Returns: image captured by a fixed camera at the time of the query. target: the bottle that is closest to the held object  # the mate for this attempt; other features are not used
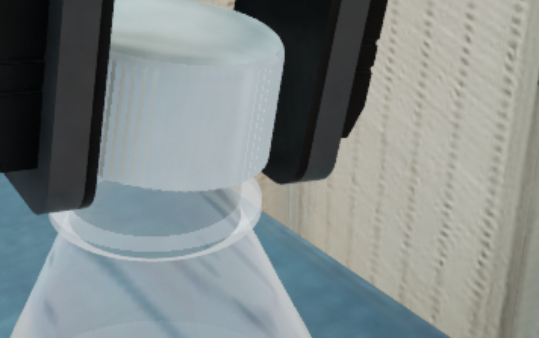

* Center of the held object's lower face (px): x=155, y=140
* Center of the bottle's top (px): x=153, y=191
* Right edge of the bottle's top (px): x=262, y=188
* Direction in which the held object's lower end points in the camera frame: [-0.10, 0.94, 0.34]
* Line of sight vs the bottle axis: 62 degrees
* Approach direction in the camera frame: [0.05, 0.93, 0.35]
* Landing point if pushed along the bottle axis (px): x=157, y=190
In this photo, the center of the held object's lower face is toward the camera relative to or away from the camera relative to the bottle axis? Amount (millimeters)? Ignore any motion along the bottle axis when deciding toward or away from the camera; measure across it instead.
Away, 0.2 mm
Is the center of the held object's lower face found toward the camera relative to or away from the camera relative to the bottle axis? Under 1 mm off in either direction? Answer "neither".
neither
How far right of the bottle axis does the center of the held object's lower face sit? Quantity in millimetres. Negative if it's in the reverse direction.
+0.6
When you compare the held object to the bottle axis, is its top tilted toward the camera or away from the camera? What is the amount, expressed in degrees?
Away, 1 degree
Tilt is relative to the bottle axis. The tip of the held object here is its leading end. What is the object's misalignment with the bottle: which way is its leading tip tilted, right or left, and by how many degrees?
Left, 8 degrees
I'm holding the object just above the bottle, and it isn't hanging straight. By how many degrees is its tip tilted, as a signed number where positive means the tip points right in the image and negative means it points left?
-8°
